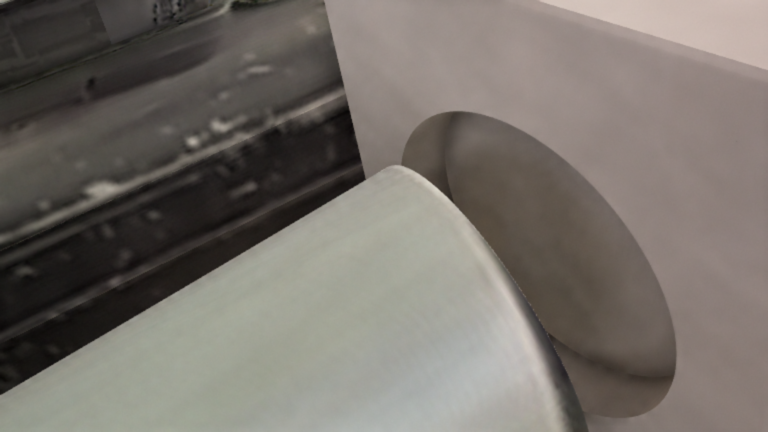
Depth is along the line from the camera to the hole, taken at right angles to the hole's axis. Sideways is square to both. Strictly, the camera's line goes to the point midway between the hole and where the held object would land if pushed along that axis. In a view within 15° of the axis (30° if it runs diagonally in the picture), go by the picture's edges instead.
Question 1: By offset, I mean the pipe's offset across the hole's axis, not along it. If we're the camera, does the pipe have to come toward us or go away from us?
toward us

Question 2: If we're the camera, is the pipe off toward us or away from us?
away from us

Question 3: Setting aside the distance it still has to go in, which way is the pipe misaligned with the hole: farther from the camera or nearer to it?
Farther

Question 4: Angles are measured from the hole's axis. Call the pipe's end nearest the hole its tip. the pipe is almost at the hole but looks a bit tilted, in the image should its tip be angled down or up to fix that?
its tip should be angled up.

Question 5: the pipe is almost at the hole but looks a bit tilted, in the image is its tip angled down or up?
its tip is angled down.

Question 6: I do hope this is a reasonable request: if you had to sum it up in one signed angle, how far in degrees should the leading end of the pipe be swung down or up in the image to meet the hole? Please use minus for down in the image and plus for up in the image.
+5.6°

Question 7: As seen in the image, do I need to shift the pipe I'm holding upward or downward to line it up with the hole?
upward

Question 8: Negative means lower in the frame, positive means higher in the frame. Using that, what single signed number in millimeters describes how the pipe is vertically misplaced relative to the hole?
-2.0 mm

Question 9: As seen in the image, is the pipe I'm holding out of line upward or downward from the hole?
downward

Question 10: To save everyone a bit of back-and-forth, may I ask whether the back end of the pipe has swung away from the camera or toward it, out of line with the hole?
Away

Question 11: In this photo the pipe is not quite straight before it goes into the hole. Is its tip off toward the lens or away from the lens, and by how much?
Toward the lens, 10.5°
